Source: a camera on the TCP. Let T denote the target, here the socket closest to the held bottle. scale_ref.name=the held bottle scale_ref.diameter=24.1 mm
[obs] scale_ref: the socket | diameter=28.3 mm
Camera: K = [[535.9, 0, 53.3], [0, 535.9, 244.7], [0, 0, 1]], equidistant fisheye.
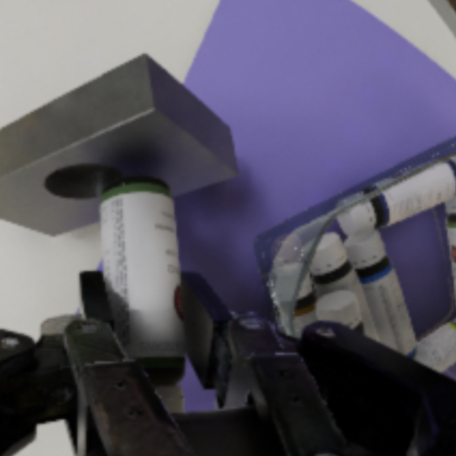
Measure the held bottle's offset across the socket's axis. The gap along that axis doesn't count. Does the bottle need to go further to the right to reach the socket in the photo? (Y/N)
N
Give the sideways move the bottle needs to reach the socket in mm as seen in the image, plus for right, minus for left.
-16.7 mm
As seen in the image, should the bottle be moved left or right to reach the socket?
Left
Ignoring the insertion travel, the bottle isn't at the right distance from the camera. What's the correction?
Move it farther from the camera.
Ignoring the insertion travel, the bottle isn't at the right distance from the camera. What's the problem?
It's too close to the camera.
